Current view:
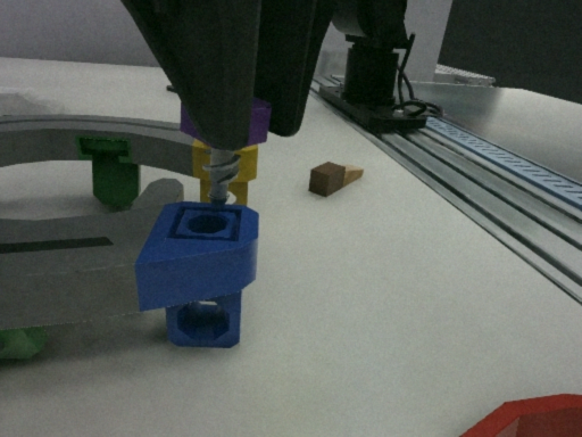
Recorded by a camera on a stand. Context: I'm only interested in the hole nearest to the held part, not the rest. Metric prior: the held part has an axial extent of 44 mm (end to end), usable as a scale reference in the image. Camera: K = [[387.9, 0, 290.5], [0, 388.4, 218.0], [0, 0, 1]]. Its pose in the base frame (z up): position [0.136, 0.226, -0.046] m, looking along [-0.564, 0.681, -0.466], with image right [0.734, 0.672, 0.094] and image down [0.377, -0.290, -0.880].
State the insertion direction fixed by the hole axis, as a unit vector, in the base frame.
[0.00, 0.00, -1.00]

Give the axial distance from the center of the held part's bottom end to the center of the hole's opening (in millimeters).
1.7 mm

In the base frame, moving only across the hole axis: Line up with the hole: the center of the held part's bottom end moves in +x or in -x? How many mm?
+x, 6.4 mm

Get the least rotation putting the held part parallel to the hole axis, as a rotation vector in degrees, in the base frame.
[1, -5, 0]

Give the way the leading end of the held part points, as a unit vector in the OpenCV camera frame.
[-0.18, 0.85, 0.50]

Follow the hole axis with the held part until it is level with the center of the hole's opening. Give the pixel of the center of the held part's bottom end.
(217, 206)

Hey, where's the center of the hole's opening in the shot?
(206, 222)

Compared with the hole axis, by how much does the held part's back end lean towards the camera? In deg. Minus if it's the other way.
+3

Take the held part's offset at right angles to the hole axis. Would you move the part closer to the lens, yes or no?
Yes

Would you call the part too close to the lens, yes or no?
No

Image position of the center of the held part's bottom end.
(218, 201)

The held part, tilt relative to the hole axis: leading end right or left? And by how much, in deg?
Left, 4°

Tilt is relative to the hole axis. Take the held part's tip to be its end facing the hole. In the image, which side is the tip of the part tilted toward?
Left

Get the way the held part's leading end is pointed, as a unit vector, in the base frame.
[-0.09, -0.03, -1.00]
